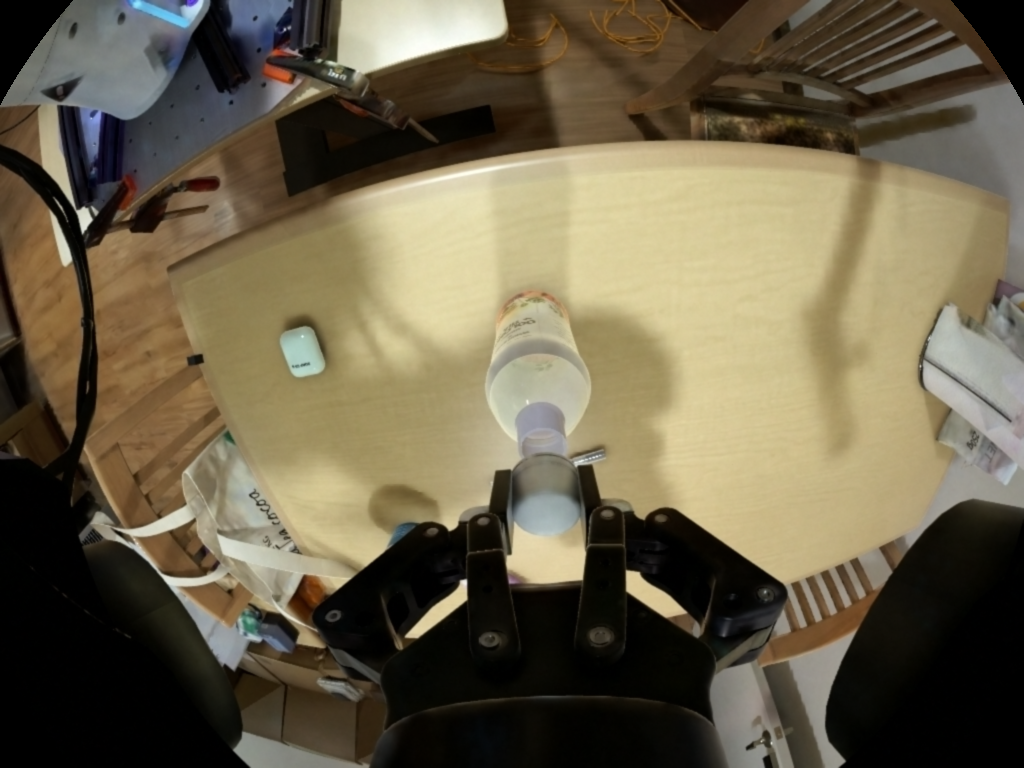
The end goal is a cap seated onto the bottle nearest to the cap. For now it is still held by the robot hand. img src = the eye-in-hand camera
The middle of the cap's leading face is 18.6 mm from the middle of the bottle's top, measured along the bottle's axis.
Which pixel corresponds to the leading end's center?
(544, 477)

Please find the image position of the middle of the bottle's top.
(543, 448)

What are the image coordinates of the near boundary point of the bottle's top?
(541, 427)

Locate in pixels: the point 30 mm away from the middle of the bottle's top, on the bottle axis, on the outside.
(546, 488)

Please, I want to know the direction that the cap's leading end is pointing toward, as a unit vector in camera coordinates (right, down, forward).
[0.04, -0.47, 0.88]

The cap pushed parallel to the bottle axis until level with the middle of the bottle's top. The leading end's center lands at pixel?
(542, 453)

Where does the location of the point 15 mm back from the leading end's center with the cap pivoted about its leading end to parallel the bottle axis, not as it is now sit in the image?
(545, 499)

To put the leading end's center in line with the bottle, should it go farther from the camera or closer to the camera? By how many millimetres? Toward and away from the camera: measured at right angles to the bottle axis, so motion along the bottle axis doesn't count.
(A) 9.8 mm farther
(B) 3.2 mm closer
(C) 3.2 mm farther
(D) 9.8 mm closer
B

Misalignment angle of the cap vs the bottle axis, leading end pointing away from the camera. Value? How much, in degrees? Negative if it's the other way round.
-1

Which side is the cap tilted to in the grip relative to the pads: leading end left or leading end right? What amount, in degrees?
0°

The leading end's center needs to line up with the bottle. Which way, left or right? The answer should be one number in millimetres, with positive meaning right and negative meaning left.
+0.5
